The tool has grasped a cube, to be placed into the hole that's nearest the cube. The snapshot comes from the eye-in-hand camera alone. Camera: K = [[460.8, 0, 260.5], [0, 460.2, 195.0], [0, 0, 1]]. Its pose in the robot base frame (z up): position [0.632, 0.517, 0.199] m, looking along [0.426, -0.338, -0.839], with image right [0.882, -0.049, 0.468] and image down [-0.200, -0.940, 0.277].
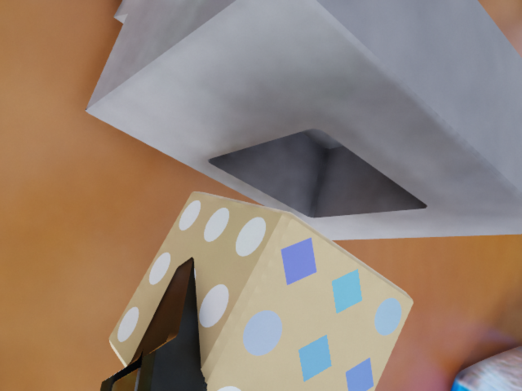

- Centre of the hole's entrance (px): (313, 183)
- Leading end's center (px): (298, 239)
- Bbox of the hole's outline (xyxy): [204, 126, 430, 218]
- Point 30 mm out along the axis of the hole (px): (292, 270)
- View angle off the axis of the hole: 68.1°

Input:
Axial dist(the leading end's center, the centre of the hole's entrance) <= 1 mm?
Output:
No
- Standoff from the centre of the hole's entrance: 22.2 mm
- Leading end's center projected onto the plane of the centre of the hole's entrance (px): (314, 172)

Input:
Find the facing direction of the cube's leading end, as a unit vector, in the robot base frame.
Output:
[0.66, 0.73, -0.18]

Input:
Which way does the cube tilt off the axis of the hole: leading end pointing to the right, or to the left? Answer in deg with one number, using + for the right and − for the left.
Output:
13.2

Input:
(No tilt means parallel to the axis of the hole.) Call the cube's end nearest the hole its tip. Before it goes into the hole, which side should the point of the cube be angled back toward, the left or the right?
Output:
It should be angled back toward the left.

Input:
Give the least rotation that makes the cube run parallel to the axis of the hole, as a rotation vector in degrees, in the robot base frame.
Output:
[-9, 10, 5]

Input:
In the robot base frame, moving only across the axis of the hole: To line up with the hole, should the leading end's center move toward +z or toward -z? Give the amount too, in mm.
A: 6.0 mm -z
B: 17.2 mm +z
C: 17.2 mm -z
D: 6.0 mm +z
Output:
A

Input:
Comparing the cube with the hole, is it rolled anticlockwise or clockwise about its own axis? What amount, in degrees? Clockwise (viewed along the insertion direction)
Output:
0.9° anticlockwise

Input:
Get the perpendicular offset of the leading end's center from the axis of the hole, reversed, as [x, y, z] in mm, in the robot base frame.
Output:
[3.4, -5.8, -6.0]

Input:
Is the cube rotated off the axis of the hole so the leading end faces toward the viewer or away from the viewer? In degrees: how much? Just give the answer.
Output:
6.5° toward

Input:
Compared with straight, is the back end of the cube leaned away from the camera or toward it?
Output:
Away from the camera

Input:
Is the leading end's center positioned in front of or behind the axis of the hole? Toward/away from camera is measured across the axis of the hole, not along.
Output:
In front

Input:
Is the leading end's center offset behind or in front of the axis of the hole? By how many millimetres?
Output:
9.0 mm in front
